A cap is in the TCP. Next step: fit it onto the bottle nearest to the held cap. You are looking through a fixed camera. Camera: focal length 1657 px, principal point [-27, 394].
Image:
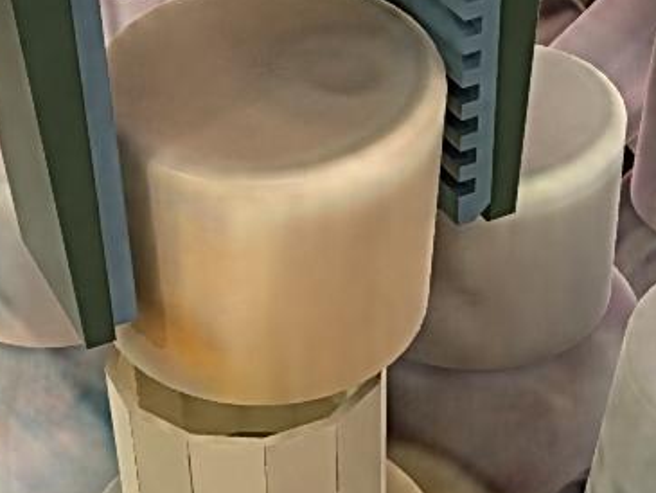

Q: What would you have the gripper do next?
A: Tilt the cap's back end 2° left and 4° farther from the camera, pivoting on its bottom. Move the cap 2.4 mm left and 6.0 mm closer to the camera. Then push it straight on.
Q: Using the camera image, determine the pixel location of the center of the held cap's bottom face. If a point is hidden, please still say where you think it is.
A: [260, 290]
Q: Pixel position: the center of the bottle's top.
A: [244, 350]
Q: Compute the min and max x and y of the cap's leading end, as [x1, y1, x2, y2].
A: [99, 186, 427, 408]
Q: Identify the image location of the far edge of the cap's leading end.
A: [253, 186]
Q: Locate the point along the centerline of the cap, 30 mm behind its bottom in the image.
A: [259, 89]
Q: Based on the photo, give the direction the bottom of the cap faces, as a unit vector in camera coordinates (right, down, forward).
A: [0.13, 0.69, 0.71]
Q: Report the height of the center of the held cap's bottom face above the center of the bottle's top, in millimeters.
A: 4.3 mm
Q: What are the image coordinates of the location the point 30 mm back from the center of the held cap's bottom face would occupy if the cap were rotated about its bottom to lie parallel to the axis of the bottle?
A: [247, 78]
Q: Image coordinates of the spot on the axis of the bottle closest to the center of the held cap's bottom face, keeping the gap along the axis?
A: [242, 322]
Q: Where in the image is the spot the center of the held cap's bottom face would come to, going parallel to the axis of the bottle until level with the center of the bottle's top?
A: [262, 317]
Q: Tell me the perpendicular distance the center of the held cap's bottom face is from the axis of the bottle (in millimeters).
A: 6.4 mm
